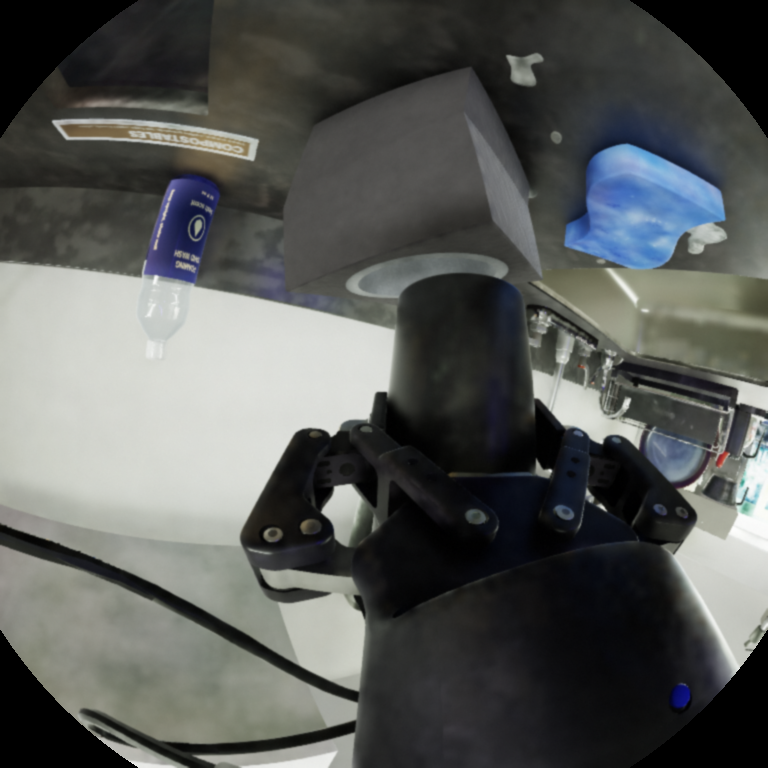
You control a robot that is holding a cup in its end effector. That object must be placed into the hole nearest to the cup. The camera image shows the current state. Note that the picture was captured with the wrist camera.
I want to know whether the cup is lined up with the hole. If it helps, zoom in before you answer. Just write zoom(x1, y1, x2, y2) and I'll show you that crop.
zoom(280, 210, 630, 560)
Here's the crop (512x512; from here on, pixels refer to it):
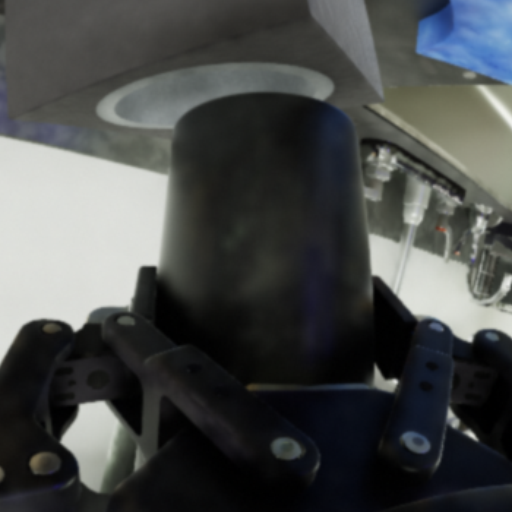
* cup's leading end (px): [264, 131]
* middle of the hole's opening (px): [215, 102]
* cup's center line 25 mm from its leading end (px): [265, 195]
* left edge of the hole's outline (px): [118, 116]
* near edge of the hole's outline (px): [205, 72]
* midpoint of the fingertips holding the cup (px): [257, 284]
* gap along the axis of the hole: 12 mm
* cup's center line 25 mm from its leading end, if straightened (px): [271, 197]
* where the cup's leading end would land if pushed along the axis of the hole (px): [260, 101]

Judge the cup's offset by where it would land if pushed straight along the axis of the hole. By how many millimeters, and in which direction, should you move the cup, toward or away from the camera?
6 mm toward the camera

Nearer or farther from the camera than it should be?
farther

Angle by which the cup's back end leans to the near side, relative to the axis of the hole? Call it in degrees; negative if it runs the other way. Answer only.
14

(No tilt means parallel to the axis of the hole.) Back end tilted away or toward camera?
toward

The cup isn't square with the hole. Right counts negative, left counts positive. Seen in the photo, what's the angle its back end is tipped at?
6°

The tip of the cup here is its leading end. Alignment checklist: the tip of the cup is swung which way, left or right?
right
